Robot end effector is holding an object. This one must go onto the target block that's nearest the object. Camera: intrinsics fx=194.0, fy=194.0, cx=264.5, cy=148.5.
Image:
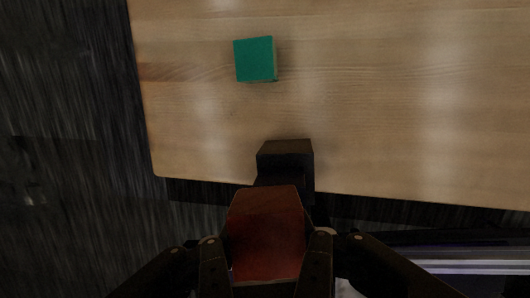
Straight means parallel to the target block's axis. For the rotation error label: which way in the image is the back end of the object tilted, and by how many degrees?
Right, 7°
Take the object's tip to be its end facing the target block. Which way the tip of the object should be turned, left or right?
It should be turned to the right.
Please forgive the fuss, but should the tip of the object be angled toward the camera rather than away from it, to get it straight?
Yes
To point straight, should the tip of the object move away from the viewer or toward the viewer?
toward
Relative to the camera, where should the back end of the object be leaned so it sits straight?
Away from the camera
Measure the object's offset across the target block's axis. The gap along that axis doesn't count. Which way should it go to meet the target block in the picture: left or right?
Right
